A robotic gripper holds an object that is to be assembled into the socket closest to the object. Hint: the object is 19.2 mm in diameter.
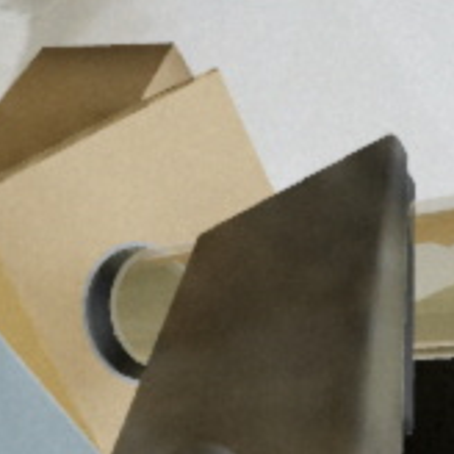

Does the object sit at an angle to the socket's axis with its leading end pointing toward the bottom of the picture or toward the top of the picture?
up
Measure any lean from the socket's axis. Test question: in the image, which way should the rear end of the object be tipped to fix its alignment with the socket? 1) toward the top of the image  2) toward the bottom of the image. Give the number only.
1
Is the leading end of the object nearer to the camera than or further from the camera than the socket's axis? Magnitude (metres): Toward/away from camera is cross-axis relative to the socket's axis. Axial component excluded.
nearer, 0.0035 m
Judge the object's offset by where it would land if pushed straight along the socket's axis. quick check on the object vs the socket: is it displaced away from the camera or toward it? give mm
toward the camera, 3.5 mm
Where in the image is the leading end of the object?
[160, 308]
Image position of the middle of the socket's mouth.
[144, 313]
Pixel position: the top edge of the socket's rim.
[129, 247]
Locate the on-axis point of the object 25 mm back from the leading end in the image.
[264, 296]
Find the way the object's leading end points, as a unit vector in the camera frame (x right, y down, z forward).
[-0.61, 0.04, 0.79]
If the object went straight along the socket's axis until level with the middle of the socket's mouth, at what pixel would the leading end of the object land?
[126, 315]
